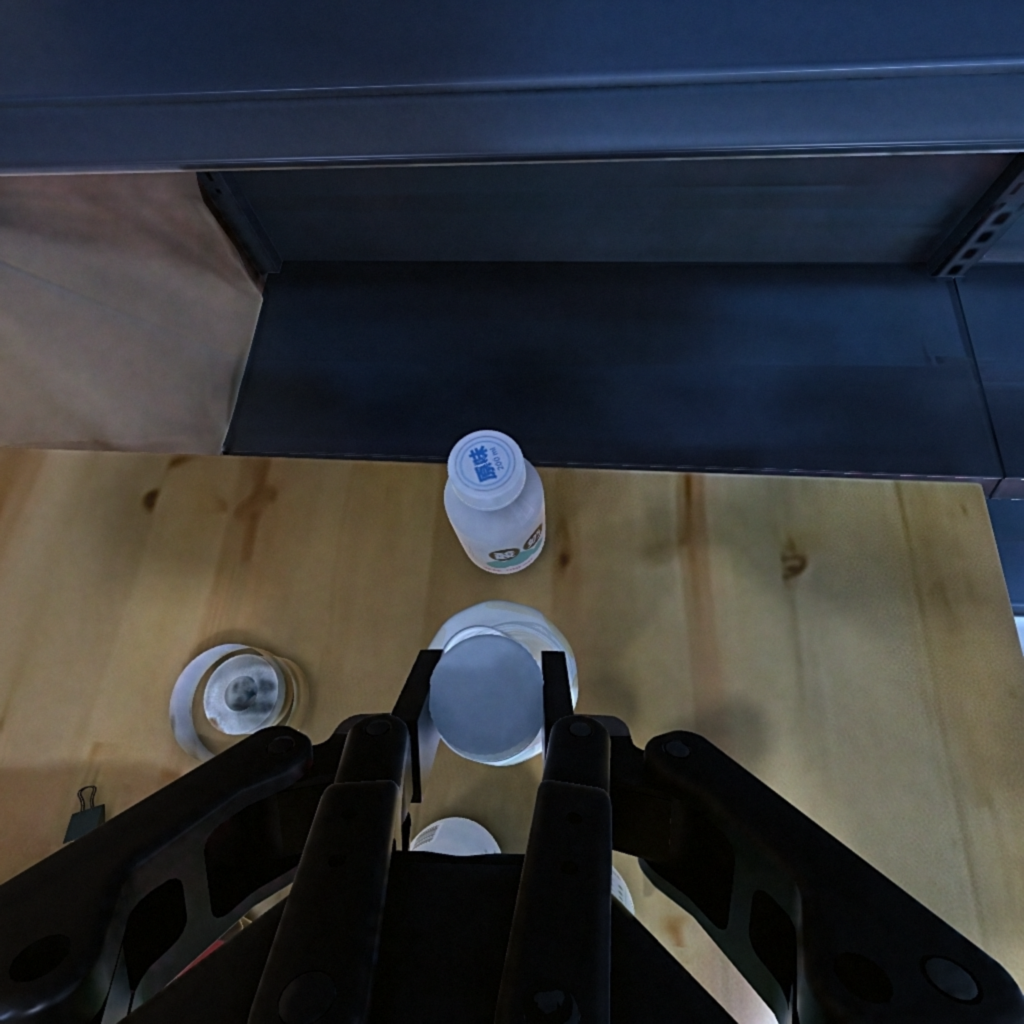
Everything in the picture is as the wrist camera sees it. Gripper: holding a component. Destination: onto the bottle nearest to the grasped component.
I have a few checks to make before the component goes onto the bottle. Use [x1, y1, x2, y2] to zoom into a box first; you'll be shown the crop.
[370, 550, 670, 850]
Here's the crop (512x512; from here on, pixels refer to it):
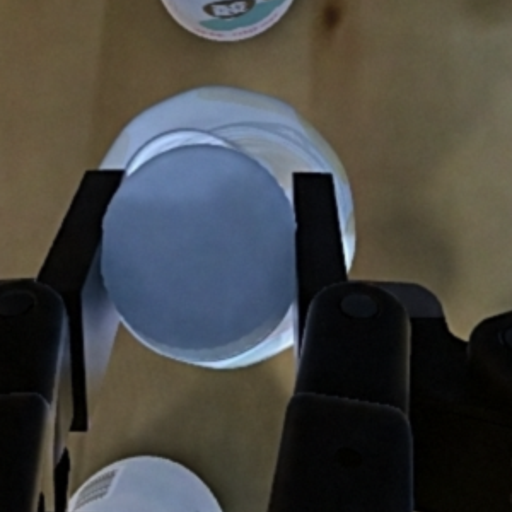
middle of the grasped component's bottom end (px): (206, 259)
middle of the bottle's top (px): (184, 196)
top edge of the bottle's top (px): (186, 126)
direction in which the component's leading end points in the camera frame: [0.06, 0.49, 0.87]

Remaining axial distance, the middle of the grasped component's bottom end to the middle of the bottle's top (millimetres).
Unclear when looking along the axis: probably 5 to 24 mm. A side view would help.
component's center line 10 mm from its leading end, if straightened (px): (199, 257)
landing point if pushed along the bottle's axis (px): (216, 261)
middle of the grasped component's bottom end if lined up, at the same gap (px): (171, 186)

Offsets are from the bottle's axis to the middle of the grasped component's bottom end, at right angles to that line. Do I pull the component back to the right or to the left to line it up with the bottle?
left

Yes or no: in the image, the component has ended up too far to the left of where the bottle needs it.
No

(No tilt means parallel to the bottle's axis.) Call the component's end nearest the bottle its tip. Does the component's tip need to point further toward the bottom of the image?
No

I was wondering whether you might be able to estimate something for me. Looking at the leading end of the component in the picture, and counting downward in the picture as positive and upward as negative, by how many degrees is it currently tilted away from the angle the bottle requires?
+9.4°

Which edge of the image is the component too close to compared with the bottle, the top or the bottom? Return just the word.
bottom
